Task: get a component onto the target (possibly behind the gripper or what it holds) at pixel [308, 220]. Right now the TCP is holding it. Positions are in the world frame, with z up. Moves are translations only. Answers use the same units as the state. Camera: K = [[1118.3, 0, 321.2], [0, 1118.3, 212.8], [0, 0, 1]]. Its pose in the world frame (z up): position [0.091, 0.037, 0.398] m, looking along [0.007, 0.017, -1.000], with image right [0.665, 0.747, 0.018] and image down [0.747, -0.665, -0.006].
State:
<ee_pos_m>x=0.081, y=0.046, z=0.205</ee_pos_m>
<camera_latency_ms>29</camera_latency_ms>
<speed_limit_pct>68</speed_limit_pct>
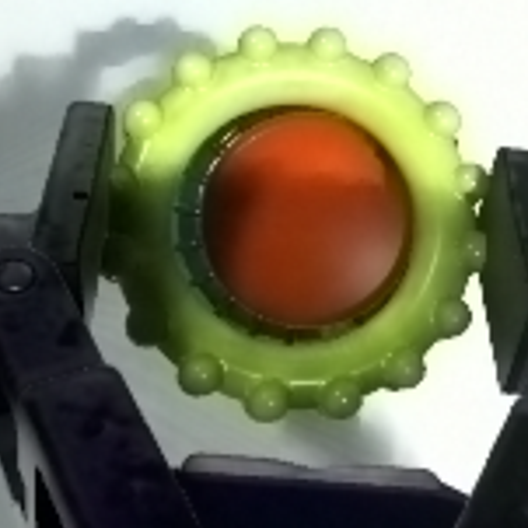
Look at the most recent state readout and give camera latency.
29 ms
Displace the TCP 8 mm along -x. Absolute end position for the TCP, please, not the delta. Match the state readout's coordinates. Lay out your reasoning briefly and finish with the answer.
Now at x=0.081, y=0.046, z=0.205
Move by x=-0.008, y=0.000, z=0.000
x: 0.081 - 0.008 = 0.073
y: 0.046 + 0.000 = 0.046
z: 0.205 + 0.000 = 0.205
Answer: x=0.073, y=0.046, z=0.205
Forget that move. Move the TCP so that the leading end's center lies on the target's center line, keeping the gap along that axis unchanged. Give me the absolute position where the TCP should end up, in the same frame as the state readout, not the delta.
x=0.082, y=0.049, z=0.205
